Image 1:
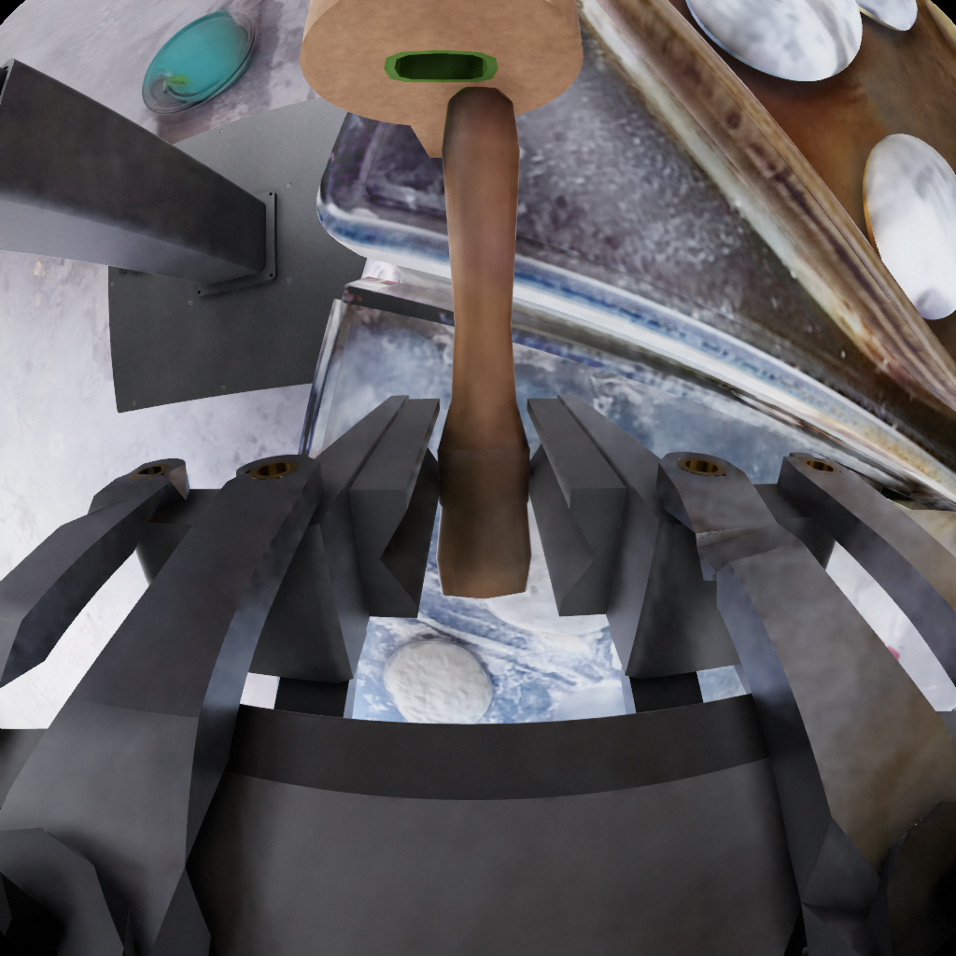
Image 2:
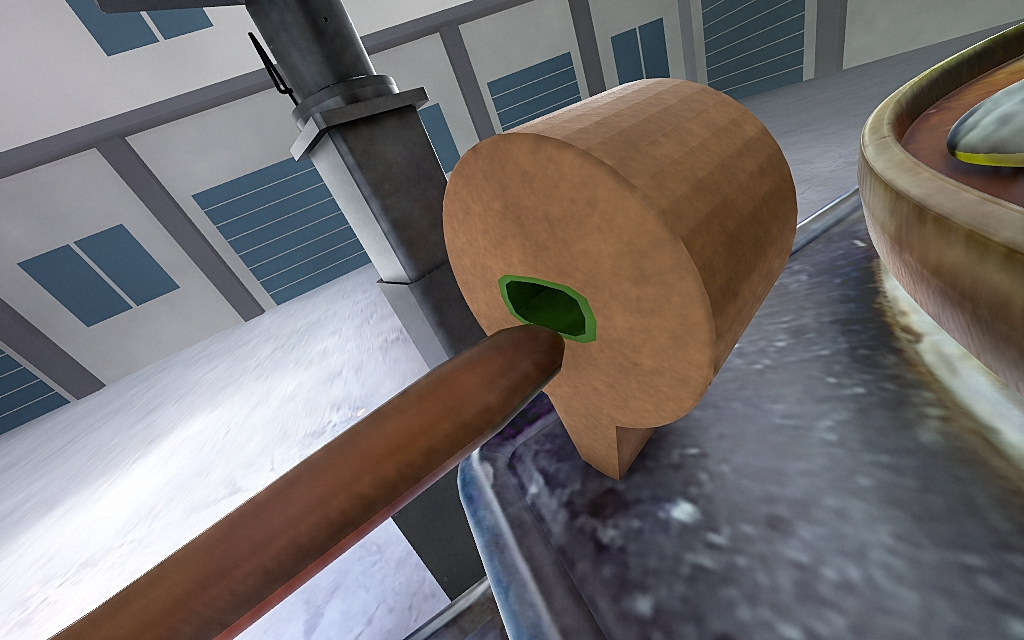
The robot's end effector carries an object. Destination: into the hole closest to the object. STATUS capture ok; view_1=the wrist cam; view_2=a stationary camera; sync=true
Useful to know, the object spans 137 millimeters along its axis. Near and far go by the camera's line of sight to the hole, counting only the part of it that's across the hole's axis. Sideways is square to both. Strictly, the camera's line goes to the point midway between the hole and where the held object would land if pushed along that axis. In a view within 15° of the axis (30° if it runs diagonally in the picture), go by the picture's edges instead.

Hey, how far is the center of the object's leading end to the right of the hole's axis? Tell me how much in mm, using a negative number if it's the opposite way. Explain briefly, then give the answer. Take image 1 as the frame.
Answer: Leading end at (480, 89), hole at (441, 67)
Gap along the axis ≈ 9.5 mm
Pushed straight in, it lands at (479, 64)
Its miss has a component of 38.8 px to the right
Scale that way ≈ 3.64 px/mm
Offset = 38.8 / 3.64 = 10.7 mm
Answer: 10.7
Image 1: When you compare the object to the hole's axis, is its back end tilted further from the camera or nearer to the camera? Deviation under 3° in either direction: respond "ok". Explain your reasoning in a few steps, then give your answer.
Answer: If it were straight, the object would be seen about 56° from end-on
It's seen about 51° from end-on
Its back end leans 56 - 51 = 5° nearer to the camera, so its leading end points further from the camera
Answer: nearer
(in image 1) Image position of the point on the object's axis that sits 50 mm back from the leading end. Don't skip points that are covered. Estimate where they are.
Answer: (482, 248)
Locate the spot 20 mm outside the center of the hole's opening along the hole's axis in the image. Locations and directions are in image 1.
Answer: (440, 121)
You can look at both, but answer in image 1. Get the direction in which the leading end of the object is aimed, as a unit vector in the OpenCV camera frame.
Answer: [-0.01, -0.99, -0.17]
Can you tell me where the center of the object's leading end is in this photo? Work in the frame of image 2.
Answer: (547, 334)
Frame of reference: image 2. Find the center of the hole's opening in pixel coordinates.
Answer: (542, 307)
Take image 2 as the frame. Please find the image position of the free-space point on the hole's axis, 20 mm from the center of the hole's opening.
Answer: (483, 355)
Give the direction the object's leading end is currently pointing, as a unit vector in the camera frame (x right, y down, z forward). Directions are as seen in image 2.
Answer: [0.72, -0.47, 0.51]
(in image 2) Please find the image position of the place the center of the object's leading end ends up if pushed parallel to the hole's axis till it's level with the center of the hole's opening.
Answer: (575, 309)
